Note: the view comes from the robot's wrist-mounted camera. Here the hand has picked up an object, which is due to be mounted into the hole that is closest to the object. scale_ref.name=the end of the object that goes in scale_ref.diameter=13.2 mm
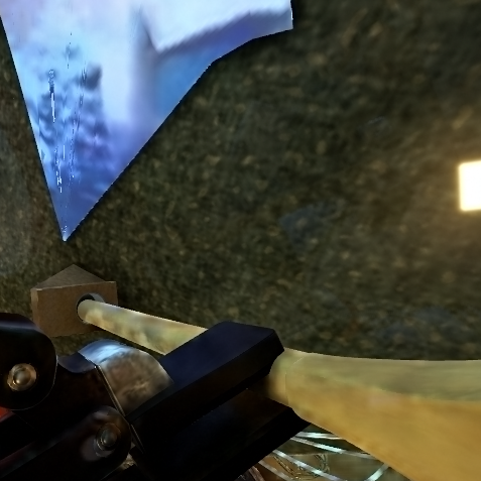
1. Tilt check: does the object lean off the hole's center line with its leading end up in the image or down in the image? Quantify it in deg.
1° up

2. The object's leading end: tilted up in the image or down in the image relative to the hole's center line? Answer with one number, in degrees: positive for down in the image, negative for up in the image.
-1

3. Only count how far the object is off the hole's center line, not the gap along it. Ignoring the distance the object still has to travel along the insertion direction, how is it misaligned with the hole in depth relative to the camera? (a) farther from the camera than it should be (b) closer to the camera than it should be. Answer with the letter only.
b

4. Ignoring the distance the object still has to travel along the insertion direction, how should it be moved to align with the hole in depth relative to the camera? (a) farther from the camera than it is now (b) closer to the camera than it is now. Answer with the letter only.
a

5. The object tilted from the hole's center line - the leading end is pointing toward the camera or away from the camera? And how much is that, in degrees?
0°
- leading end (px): (87, 310)
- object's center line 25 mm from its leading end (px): (98, 313)
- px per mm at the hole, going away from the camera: 1.6
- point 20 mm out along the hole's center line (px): (100, 310)
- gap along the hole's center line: 1.8 mm
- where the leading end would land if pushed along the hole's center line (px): (86, 309)
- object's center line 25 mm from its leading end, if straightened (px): (99, 313)
